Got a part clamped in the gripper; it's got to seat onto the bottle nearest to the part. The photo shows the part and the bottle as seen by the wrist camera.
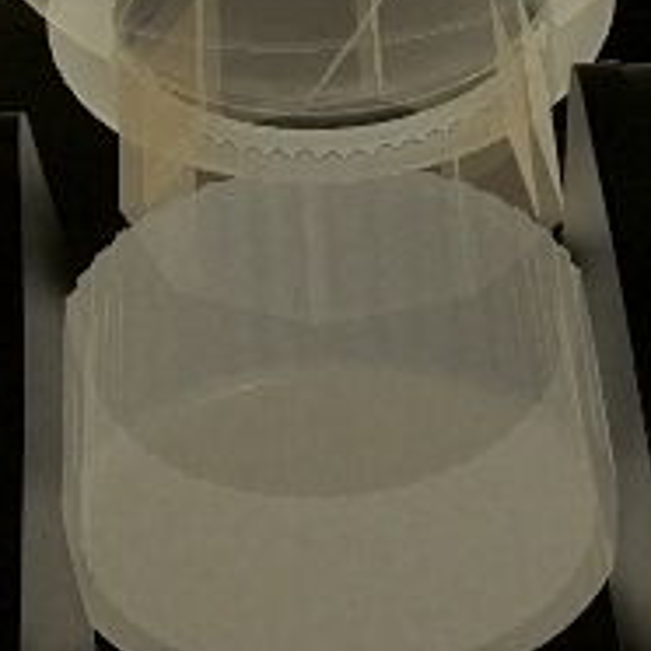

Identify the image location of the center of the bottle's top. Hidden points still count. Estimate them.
(346,213)
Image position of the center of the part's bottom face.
(325,353)
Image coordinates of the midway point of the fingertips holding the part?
(308,196)
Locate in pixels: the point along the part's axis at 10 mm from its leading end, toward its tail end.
(336,502)
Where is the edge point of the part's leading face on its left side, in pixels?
(57,371)
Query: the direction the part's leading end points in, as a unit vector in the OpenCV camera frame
[-0.02, -0.71, 0.71]
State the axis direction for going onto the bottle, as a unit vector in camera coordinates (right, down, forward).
[-0.03, -0.84, 0.55]
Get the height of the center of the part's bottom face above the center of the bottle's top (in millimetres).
5.6 mm
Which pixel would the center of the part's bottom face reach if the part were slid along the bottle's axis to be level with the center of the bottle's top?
(320,264)
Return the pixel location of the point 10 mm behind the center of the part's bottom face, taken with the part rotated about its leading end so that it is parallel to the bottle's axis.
(336,523)
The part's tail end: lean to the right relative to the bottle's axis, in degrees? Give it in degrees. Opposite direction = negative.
1
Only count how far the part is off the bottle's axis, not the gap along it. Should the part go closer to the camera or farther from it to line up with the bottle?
Closer
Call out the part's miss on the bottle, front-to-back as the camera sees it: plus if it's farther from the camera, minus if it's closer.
+5.1 mm
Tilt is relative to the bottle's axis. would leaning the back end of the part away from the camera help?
yes
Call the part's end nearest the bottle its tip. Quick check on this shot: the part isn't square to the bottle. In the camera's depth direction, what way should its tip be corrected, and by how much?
Toward the camera, 12°
